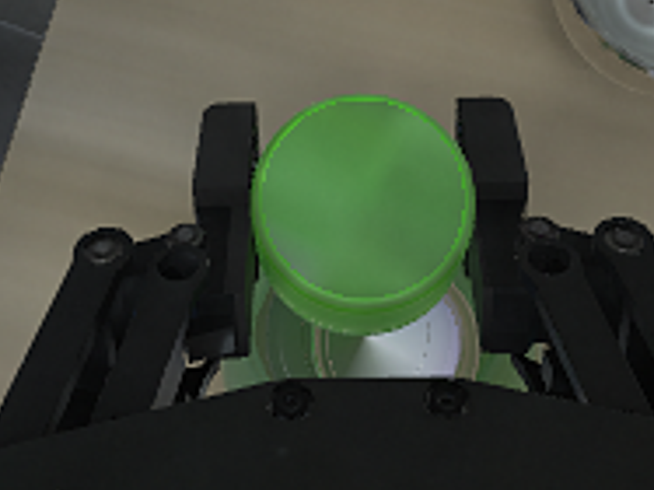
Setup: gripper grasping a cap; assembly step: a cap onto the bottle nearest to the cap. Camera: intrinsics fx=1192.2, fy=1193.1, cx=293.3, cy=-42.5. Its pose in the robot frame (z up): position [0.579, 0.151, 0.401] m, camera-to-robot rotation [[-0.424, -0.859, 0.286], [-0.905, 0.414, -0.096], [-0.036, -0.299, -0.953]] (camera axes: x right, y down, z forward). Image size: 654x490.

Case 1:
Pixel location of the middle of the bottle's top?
x=398, y=343
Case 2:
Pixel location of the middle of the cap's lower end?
x=359, y=227
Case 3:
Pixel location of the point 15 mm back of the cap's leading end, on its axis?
x=359, y=199
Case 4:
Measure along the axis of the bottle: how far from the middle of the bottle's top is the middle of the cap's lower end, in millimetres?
Hard to tell when looking along the axis: roughly 6 to 26 mm. A side view would help.
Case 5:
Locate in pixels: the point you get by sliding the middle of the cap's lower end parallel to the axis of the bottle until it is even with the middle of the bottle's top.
x=358, y=237
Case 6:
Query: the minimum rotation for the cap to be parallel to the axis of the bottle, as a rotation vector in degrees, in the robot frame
[-3, -9, 0]
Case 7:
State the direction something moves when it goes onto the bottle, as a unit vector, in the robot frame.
[0.00, 0.00, -1.00]
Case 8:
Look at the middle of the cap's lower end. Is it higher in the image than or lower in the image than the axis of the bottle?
Higher
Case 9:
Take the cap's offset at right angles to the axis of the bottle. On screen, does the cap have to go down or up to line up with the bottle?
Down
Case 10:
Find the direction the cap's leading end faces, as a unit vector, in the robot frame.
[-0.15, 0.05, -0.99]
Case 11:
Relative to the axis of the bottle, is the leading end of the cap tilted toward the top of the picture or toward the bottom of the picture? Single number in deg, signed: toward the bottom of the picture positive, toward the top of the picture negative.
+9
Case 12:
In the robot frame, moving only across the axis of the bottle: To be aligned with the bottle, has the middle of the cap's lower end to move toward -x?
Yes
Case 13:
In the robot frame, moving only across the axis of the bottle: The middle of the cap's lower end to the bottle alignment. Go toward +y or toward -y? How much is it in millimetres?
+y, 1.4 mm
